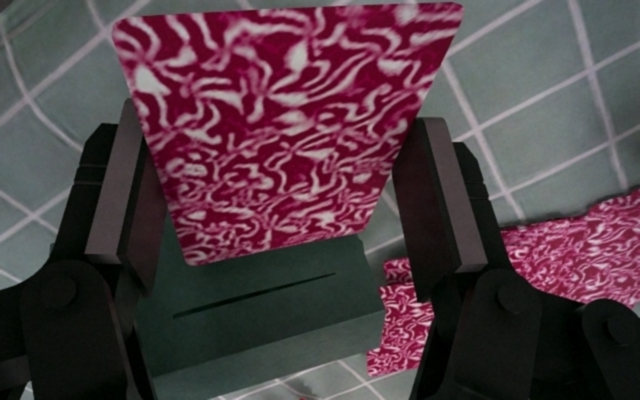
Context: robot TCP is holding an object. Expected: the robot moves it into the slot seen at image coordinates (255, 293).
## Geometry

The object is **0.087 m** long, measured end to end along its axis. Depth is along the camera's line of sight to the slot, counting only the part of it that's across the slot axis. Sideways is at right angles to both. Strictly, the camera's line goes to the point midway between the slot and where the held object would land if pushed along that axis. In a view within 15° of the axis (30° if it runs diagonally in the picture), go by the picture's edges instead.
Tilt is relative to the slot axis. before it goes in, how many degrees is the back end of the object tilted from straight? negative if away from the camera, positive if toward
+7°
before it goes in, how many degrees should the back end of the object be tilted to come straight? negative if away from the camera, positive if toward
-7°
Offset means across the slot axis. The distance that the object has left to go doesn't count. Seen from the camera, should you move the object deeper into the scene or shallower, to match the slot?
Shallower
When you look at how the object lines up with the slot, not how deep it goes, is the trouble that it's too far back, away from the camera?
Yes
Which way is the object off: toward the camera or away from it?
Away from the camera, 1.8 mm.
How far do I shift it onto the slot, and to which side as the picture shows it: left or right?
12.1 mm to the left
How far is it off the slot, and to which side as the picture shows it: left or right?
12.1 mm to the right
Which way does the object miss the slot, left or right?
right
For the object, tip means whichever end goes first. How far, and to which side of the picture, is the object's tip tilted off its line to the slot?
8° to the left
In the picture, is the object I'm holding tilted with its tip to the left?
Yes
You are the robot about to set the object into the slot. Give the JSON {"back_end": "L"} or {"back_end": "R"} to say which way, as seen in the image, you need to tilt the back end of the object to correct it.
{"back_end": "L"}
